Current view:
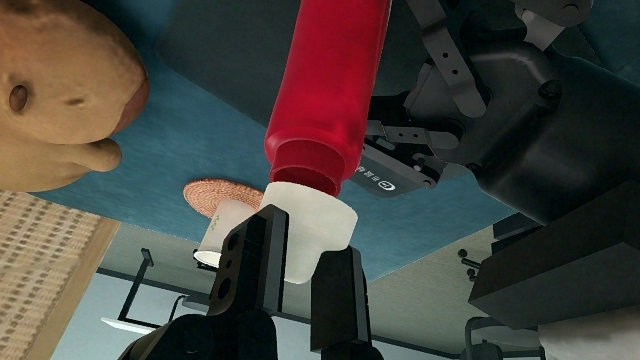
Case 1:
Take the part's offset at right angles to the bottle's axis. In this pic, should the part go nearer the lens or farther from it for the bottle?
Nearer

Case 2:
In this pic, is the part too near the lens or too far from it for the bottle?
Too far

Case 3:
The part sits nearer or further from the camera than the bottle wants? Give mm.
Further, 1.8 mm.

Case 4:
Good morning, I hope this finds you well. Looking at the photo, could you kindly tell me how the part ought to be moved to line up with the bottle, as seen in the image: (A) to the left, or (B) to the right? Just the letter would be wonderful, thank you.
A

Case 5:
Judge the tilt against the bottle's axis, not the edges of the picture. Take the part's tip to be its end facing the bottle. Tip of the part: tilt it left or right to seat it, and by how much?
Left by 7.8°

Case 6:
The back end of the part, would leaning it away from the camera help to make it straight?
No

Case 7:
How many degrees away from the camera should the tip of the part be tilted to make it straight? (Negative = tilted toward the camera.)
11.2°
